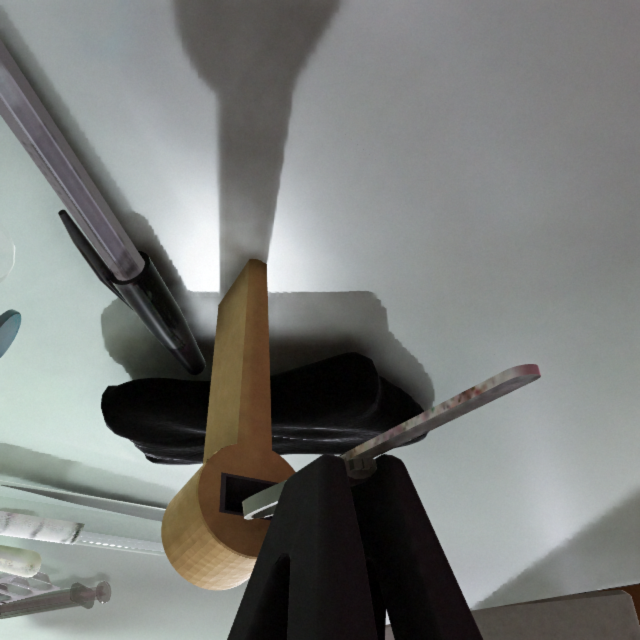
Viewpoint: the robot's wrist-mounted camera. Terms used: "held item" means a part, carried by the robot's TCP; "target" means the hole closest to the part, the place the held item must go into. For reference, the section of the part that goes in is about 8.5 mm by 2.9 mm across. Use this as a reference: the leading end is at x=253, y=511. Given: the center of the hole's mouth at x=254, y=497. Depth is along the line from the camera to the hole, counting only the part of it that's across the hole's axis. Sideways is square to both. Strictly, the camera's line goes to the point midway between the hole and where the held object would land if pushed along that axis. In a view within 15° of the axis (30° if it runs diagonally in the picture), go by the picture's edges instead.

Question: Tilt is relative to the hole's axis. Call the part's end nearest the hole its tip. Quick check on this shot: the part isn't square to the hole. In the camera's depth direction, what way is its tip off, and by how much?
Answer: Away from the camera, 8°
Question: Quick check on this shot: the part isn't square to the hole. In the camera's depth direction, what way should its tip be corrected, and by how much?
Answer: Toward the camera, 8°
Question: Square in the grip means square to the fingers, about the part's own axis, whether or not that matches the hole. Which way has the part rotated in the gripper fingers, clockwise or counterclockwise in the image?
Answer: Counterclockwise
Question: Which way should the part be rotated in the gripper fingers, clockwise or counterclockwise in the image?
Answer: Clockwise
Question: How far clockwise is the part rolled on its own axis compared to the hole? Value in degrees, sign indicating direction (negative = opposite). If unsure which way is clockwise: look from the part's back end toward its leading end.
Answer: -13
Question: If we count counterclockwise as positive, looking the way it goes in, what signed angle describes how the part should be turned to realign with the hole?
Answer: -13°
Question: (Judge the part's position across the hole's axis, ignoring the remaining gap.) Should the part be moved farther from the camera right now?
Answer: Yes
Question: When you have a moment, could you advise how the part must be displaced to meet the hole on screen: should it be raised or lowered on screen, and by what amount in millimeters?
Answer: Raised, 2.0 mm
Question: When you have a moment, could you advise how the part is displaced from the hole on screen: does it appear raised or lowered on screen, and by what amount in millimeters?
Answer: Lowered, 2.0 mm
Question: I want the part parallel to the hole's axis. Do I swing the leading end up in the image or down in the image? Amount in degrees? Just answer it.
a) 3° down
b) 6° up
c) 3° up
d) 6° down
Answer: d
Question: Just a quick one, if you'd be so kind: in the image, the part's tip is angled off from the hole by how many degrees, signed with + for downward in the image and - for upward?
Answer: -6°
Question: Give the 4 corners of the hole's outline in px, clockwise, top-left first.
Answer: x=226, y=476, x=282, y=486, x=282, y=519, x=224, y=509
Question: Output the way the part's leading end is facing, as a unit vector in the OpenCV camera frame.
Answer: [-0.45, 0.39, 0.80]
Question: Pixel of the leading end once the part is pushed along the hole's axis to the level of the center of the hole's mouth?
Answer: x=242, y=521
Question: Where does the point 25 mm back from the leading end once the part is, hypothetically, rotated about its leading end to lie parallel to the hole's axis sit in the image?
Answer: x=310, y=461
